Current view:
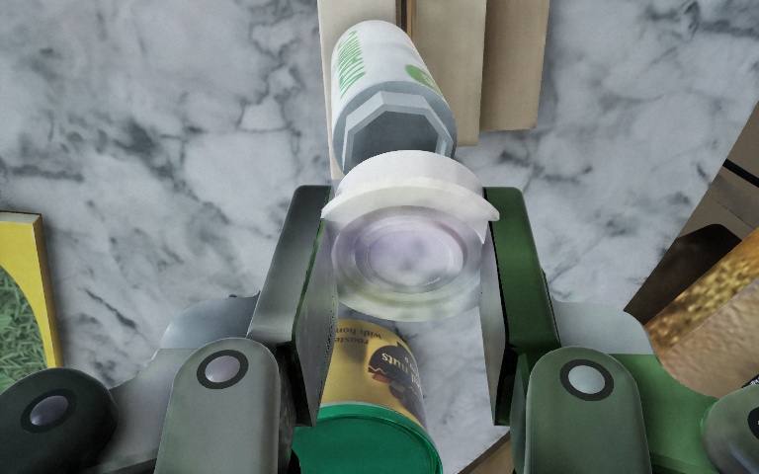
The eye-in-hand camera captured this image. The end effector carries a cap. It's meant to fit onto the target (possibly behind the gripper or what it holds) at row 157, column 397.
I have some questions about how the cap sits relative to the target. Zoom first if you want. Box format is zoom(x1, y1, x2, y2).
zoom(260, 70, 550, 360)
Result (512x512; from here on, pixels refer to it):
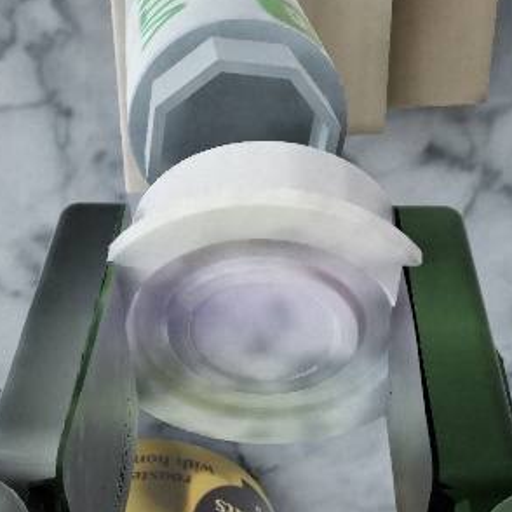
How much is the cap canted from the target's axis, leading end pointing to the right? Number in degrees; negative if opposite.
11
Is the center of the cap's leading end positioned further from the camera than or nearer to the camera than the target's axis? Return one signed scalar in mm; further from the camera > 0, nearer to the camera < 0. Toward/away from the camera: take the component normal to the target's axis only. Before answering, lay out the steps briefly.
Leading end at (265,246), target at (242,153)
Gap along the axis ≈ 18.4 mm
Pushed straight on, it lands at (247,177)
Its miss has a component of 24.0 px further from the camera
Scale that way ≈ 7.74 px/mm
Offset = 24.0 / 7.74 = 3.1 mm
=> 3.1
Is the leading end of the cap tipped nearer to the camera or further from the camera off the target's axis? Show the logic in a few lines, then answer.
If it were straight, the cap would be seen about 28° from end-on
It's seen about 43° from end-on
Its back end leans 43 - 28 = 15° further from the camera, so its leading end points nearer to the camera
=> nearer
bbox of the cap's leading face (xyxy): [130, 137, 402, 337]
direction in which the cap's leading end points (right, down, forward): [0.06, -0.72, 0.69]
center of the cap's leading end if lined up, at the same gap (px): (260,220)
